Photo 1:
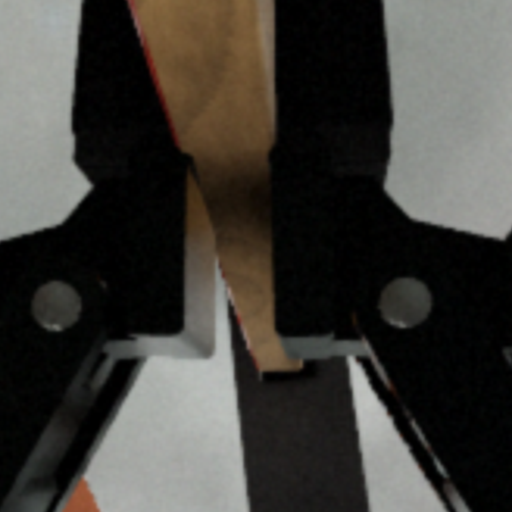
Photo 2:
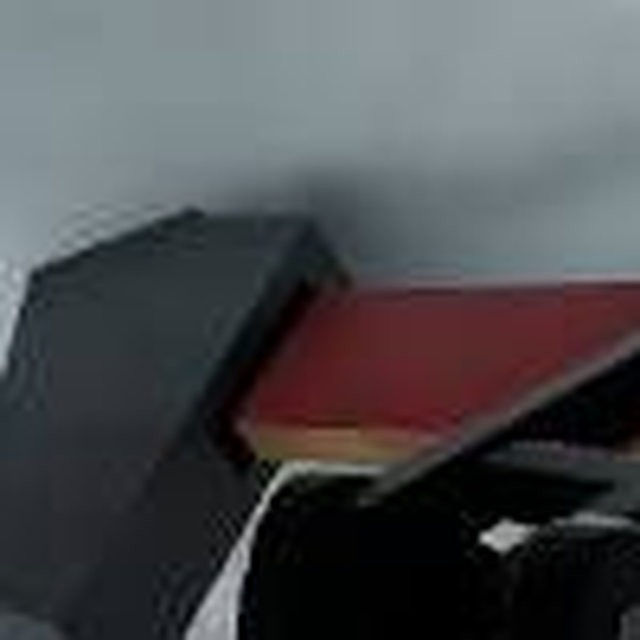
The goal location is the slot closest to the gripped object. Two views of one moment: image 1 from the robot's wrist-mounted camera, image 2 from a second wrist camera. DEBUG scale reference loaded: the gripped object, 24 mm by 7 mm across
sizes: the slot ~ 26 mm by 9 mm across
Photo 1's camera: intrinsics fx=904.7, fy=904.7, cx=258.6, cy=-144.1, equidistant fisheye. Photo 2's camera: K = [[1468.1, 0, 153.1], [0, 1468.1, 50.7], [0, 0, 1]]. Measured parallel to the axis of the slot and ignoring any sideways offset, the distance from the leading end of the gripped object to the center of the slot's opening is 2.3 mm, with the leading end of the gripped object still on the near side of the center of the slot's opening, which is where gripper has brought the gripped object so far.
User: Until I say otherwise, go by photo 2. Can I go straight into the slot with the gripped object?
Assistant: No. Swing the gripped object's back end 3° toward the bottom of the picture, pivoting on its leading end. Twist it 6° counterclockwise, as seen from its back end. Then slide it straight in.
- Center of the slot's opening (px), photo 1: (280, 302)
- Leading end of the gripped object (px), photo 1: (279, 298)
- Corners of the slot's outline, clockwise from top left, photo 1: (243, 229), (298, 223), (319, 377), (260, 384)
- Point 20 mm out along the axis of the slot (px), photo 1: (277, 274)
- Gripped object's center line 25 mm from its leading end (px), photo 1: (270, 249)
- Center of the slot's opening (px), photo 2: (273, 372)
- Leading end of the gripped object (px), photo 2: (287, 372)
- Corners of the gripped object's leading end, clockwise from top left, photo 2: (317, 287), (340, 328), (255, 462), (228, 420)
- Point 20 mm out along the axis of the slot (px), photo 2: (400, 384)
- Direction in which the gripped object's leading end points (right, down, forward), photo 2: [-0.71, 0.14, 0.69]
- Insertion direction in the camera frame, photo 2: [-0.69, 0.08, 0.72]
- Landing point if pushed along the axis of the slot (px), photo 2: (273, 370)
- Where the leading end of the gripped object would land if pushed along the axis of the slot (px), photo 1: (279, 300)
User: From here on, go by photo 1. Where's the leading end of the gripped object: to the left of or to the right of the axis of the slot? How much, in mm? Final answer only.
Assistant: 0.1 mm left
